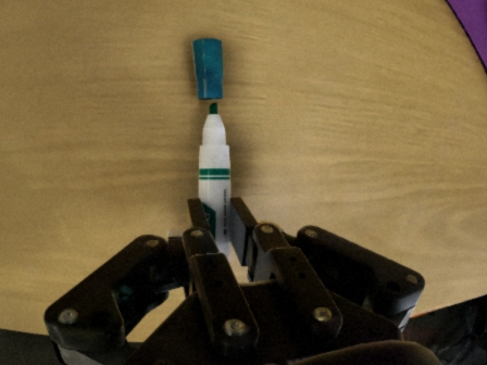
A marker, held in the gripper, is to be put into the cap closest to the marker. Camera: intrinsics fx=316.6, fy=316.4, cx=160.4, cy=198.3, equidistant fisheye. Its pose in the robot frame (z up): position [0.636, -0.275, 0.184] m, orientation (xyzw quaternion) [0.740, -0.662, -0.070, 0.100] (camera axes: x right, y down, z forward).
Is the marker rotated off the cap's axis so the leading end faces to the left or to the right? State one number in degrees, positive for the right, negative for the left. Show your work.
Leading end at (213, 102)
50 mm back along its center line: (215, 193)
If it were straight, that would be at (217, 191)
The difference has a component of 2.2 px to the left
At about 1.79 px/mm, that's 2.2 / 1.79 = 1.2 mm
Its back end leans asin(1.2 / 50) = 1° that way, so its leading end points to the right
Final answer: +1
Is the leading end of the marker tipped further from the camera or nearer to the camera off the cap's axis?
further
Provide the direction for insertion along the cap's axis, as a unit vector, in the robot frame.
[0.98, 0.18, -0.01]
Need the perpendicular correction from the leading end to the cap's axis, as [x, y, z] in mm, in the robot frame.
[-0.3, 1.3, -1.9]
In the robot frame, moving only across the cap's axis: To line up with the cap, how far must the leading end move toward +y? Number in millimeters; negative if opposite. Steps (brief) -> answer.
Move to the right ≈ -1.7 mm, along [0.17, -0.97, 0.19]
Move further from the camera ≈ 1.6 mm, along [0.02, -0.19, -0.98]
y: -1.7 × -0.97 + 1.6 × -0.19 = 1.3 mm
Final answer: +1.3
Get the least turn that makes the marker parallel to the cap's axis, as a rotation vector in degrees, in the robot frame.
[2, -9, 3]
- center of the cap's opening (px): (210, 98)
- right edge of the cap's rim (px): (222, 98)
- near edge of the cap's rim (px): (210, 97)
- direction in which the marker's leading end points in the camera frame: [-0.01, -1.00, -0.07]
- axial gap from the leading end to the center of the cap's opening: 2.2 mm
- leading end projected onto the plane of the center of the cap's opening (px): (213, 98)
